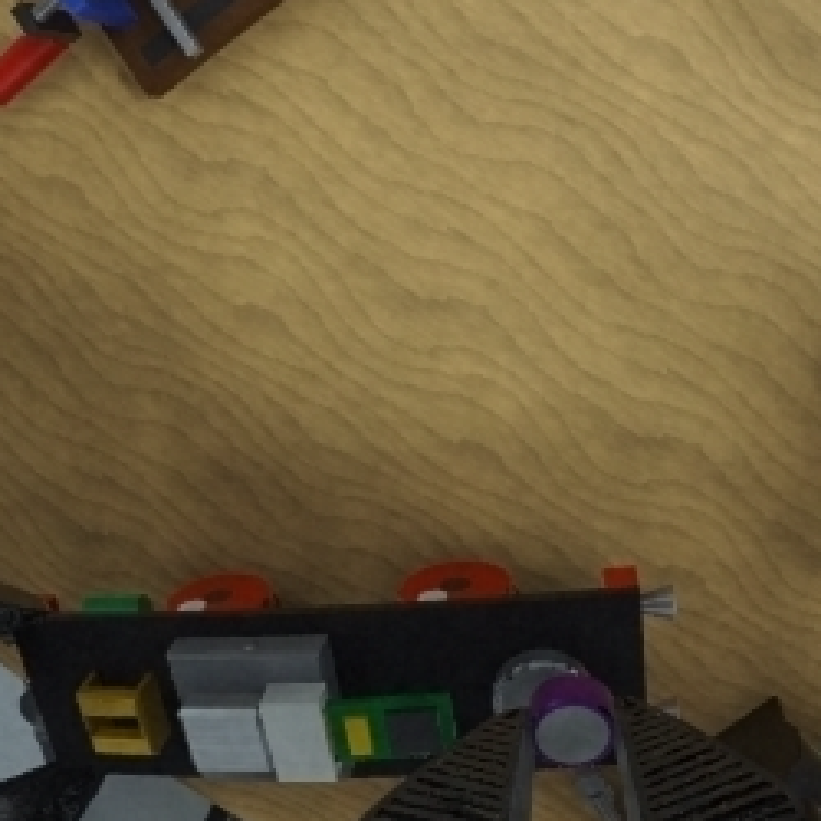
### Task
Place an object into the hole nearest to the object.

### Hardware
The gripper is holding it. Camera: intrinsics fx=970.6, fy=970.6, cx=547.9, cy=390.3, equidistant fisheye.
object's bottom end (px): (571, 707)
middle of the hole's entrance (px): (542, 704)
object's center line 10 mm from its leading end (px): (572, 735)
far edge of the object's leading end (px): (571, 741)
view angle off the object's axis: 35°
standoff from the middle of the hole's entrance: 15.7 mm
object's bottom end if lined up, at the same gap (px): (543, 744)
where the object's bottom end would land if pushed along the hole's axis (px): (569, 668)
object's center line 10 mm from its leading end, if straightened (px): (572, 734)
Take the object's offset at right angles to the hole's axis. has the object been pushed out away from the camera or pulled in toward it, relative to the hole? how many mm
pulled in toward the camera, 9.6 mm
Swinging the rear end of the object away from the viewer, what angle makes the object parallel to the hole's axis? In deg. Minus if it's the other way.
-1
